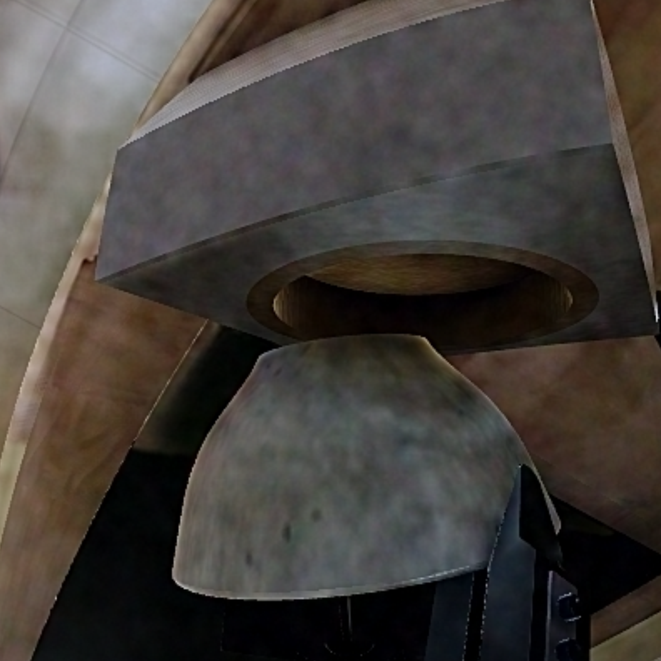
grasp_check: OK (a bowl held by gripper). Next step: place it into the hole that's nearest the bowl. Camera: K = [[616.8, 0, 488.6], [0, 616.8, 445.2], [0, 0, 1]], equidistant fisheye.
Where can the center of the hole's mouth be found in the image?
(422, 310)

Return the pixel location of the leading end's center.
(342, 350)

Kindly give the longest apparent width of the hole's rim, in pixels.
297

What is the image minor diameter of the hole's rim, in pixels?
92

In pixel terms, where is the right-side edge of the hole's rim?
(565, 313)

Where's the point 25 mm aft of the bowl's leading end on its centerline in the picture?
(351, 436)

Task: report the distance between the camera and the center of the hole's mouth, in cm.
18.4 cm

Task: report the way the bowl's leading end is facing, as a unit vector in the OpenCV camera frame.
[-0.12, -0.99, -0.03]

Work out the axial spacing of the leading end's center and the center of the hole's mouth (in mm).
12.1

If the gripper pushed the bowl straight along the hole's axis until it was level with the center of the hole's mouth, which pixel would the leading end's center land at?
(343, 310)

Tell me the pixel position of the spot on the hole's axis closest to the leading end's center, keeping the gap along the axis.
(423, 350)

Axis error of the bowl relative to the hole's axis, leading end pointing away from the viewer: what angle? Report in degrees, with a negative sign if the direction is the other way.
-6

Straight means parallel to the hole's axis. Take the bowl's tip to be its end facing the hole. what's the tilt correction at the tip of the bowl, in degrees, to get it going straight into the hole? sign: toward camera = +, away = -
-6°

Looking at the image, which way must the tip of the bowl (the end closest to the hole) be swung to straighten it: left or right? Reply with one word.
right
